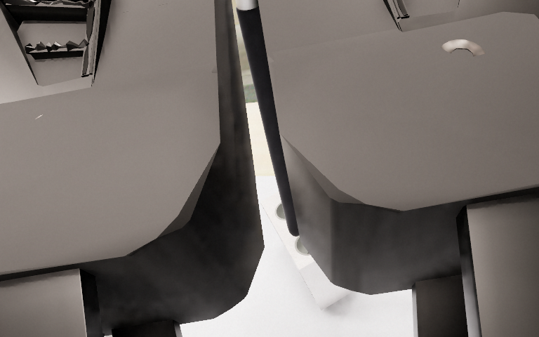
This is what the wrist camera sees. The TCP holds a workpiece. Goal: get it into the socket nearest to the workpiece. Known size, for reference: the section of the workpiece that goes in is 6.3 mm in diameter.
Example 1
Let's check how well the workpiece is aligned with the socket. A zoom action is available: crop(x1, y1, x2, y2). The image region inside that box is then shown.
crop(230, 180, 330, 280)
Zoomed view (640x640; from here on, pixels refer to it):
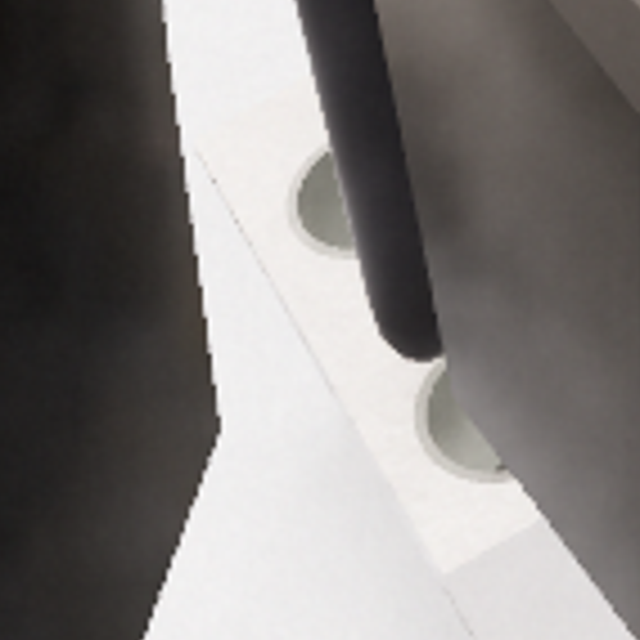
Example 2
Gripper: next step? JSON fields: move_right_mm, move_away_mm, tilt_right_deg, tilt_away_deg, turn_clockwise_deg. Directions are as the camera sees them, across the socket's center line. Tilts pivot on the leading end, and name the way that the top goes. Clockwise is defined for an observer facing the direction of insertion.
{"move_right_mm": 2.9, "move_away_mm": -4.8, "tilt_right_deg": -9, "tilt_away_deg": 3, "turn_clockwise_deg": 0}
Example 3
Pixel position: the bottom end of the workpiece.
(425,345)
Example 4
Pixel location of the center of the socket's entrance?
(502,403)
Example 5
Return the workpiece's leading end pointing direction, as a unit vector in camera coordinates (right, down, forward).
[0.16, 0.69, 0.70]
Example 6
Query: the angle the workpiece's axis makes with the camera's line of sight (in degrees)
36 degrees
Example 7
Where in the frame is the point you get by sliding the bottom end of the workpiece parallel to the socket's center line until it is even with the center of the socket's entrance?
(437,369)
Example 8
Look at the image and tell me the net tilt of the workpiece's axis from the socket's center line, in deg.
9 degrees
